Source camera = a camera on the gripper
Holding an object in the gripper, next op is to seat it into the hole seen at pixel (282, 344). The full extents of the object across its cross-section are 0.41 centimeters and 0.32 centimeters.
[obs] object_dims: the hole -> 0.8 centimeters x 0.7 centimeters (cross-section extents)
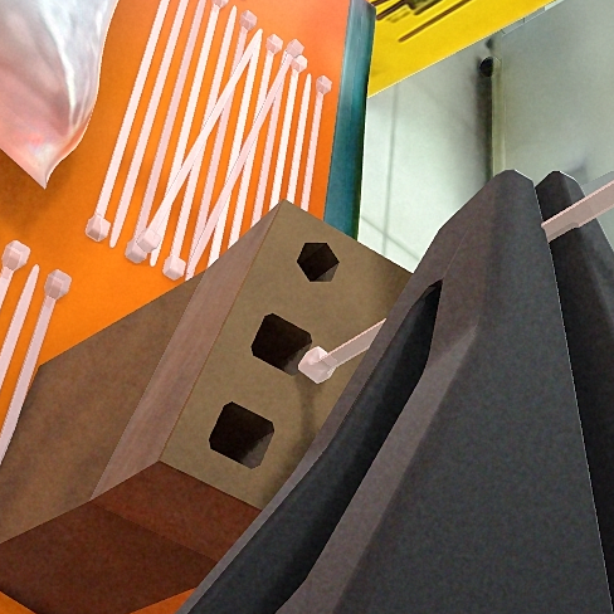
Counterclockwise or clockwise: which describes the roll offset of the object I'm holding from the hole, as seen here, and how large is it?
Clockwise, 10°.

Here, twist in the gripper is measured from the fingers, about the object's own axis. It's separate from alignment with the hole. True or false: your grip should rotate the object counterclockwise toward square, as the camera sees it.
True

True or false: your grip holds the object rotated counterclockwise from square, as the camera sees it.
False

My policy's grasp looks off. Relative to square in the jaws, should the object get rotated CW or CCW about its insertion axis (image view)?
CCW

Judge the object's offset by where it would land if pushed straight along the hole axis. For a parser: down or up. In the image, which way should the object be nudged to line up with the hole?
up

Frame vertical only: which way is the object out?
Toward the bottom

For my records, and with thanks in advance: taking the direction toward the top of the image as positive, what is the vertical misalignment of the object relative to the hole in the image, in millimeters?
-3.2 mm

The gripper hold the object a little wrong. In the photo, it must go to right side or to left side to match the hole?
Left side
